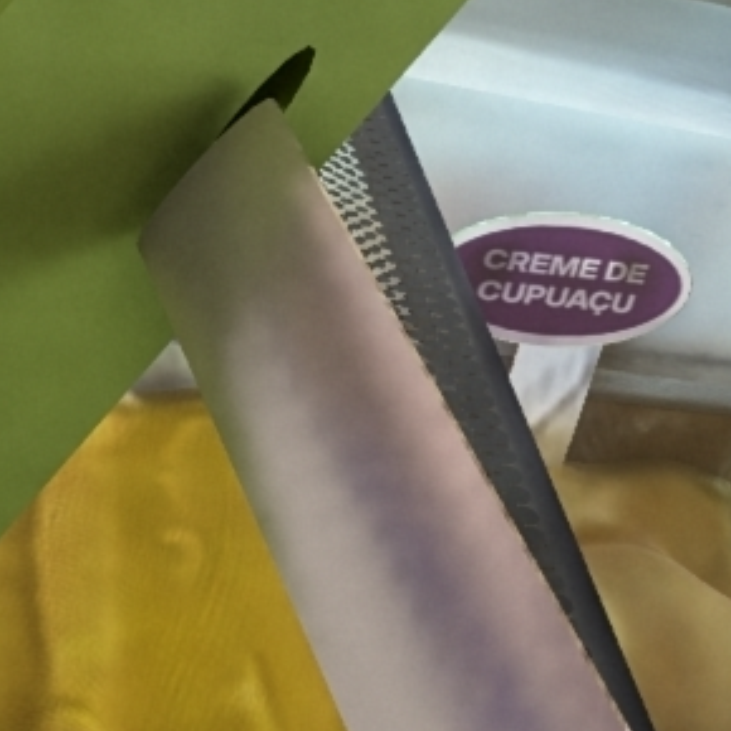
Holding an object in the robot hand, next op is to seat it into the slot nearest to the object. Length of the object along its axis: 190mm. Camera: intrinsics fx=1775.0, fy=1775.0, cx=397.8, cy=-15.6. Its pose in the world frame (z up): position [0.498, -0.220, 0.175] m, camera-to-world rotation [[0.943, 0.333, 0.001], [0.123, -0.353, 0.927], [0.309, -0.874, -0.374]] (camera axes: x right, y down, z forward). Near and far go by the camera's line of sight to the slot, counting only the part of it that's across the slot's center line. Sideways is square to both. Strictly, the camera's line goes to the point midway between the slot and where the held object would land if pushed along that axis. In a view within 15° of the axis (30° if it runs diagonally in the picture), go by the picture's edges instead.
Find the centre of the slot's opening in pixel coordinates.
(247, 130)
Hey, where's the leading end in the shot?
(205, 173)
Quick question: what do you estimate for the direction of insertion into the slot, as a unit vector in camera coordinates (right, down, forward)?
[-0.40, -0.48, 0.78]
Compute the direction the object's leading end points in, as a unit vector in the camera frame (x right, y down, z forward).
[-0.40, -0.58, 0.71]
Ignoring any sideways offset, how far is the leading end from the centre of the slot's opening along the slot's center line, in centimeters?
0.2 cm
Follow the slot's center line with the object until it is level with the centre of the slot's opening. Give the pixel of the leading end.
(195, 155)
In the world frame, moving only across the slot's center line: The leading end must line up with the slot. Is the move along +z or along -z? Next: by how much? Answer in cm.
0.3 cm +z
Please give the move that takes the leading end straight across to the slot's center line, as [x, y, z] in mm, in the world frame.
[3.1, 2.0, 2.6]
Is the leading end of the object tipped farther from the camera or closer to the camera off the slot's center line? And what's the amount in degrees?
7° closer
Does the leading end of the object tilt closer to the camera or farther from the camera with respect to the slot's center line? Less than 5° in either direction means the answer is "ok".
closer
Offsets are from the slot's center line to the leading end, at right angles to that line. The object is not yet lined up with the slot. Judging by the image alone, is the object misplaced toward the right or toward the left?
Toward the left
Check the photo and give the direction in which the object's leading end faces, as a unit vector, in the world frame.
[-0.57, 0.81, 0.12]
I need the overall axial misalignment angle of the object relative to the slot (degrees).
7
